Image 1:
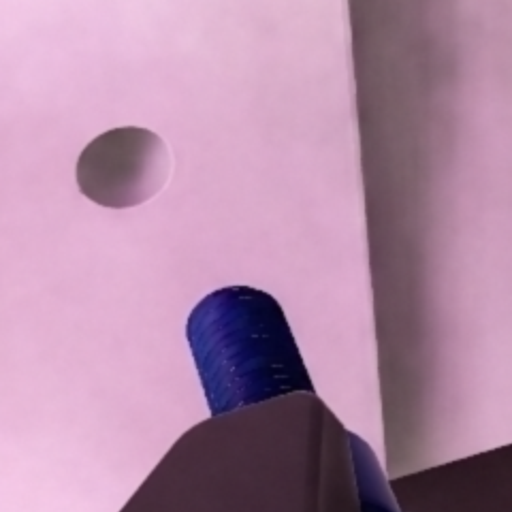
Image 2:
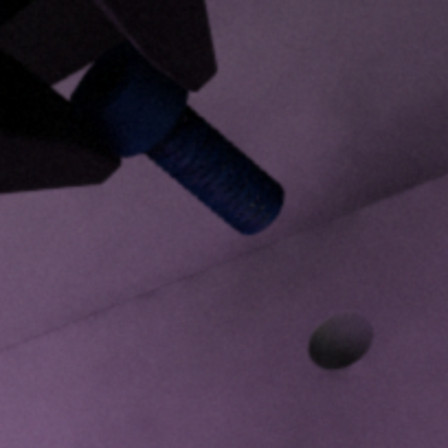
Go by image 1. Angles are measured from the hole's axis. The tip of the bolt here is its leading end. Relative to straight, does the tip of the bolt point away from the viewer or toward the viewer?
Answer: away
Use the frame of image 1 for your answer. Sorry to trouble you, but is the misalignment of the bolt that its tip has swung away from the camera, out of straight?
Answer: Yes
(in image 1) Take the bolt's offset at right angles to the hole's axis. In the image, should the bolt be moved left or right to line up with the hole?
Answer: Left
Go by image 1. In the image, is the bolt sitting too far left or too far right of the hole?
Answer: Right
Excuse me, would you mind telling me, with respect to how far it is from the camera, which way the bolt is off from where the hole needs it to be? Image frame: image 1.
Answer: Too far from the camera
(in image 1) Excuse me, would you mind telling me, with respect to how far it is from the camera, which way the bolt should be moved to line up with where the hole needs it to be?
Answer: Nearer the camera
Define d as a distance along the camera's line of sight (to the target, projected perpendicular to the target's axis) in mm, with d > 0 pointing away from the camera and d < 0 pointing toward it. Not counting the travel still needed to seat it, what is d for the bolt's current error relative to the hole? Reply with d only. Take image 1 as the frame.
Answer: 2.3
